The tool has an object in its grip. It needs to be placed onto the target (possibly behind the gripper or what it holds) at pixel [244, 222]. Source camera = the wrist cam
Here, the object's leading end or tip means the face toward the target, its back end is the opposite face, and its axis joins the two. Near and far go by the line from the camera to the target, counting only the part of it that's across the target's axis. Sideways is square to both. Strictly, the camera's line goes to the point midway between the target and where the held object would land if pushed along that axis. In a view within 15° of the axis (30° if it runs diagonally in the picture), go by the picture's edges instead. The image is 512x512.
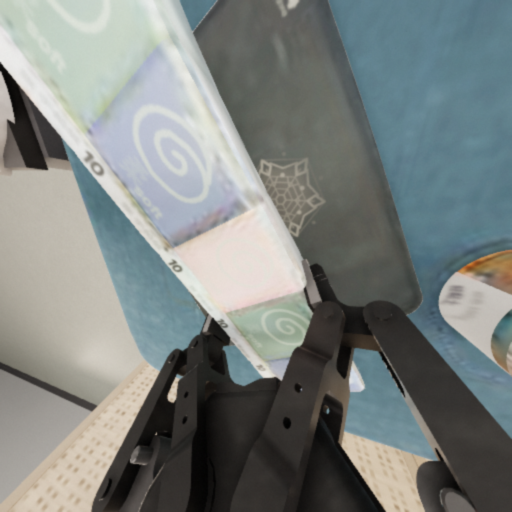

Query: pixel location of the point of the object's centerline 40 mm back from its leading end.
[231, 265]

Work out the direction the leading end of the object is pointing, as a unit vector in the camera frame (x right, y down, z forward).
[0.18, -0.45, 0.87]

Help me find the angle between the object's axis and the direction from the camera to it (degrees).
26°

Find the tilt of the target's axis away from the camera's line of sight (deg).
20°

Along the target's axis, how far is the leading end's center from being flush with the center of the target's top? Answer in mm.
Unclear at this size: probably 19 to 36 mm. A closer look would help.

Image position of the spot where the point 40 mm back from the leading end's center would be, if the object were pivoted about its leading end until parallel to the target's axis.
[225, 256]

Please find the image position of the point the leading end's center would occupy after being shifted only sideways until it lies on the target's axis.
[233, 226]

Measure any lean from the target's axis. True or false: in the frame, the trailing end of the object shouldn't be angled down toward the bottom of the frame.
True

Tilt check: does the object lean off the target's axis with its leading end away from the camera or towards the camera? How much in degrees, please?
0°

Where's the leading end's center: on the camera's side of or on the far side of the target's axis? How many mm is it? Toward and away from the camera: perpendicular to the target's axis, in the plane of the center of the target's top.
camera's side, 4 mm

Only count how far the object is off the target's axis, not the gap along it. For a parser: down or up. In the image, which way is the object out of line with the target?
down

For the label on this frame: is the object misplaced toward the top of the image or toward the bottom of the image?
Bottom
